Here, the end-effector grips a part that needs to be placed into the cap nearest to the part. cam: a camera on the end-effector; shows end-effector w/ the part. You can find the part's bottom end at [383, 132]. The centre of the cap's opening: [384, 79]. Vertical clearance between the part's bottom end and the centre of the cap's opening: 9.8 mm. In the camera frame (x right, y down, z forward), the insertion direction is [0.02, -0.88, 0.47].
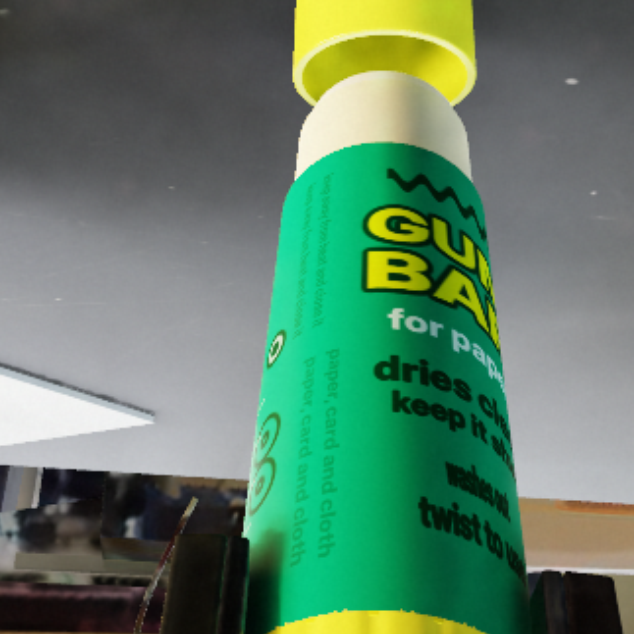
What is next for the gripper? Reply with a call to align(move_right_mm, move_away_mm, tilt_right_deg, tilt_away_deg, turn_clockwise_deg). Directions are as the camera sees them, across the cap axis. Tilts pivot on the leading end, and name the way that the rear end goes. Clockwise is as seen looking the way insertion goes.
align(0.2, -0.5, 0, 27, 0)
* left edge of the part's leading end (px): [307, 133]
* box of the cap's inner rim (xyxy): [302, 34, 466, 119]
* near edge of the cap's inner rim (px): [383, 34]
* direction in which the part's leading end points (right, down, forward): [0.05, -0.57, 0.82]
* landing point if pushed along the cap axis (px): [382, 81]
